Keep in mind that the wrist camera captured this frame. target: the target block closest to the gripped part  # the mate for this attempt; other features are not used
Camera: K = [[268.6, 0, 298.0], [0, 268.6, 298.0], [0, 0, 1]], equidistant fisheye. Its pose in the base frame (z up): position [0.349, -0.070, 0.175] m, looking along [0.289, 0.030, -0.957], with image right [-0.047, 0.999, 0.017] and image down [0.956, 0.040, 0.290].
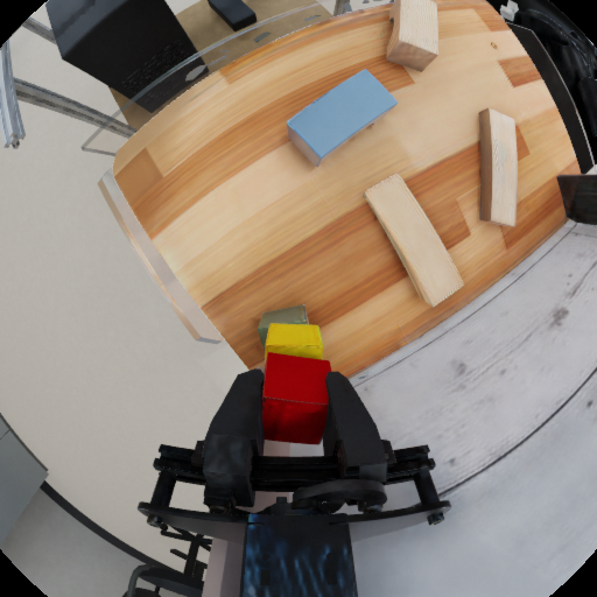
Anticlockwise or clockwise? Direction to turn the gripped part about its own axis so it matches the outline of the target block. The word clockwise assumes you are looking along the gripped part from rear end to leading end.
Anticlockwise
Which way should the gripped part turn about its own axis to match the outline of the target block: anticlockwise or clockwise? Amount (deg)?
Anticlockwise, 8°
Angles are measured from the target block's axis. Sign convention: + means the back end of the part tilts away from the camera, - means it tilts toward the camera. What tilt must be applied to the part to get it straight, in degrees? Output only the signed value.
-8
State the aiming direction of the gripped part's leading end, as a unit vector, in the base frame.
[-0.14, -0.01, -0.99]
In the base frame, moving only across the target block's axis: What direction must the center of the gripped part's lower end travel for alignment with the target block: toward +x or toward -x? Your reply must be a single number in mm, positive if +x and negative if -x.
-0.3
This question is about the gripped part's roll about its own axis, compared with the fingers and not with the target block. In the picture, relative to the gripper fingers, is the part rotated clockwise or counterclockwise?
It's rotated clockwise.
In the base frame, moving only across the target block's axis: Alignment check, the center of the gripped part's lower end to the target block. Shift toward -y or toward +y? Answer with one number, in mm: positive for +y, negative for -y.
0.0
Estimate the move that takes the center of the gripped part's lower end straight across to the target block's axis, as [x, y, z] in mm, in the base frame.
[-0.3, 0.0, 0.0]
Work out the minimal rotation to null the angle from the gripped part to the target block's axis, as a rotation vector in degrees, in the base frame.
[1, -8, 0]
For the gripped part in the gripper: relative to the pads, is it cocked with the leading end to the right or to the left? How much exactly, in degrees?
0°
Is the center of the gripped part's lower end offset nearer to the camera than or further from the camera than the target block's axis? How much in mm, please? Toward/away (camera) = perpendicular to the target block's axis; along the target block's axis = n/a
Further, 0.3 mm
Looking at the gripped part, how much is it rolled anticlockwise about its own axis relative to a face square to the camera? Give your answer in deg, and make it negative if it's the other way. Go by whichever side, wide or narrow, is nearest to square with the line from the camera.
-11
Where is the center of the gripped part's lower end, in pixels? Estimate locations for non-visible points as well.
[293, 378]
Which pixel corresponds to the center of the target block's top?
[293, 371]
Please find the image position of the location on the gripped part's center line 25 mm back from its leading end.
[293, 417]
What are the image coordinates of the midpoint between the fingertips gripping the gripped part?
[294, 391]
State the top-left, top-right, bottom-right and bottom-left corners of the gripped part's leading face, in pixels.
[267, 351], [329, 360], [316, 400], [260, 393]
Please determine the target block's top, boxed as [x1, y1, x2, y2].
[264, 344, 324, 394]
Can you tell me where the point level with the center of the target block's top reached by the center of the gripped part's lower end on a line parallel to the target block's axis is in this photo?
[293, 371]
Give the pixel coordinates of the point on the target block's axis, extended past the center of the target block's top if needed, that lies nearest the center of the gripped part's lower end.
[293, 377]
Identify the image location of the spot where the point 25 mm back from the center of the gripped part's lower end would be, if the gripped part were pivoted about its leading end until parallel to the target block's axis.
[293, 411]
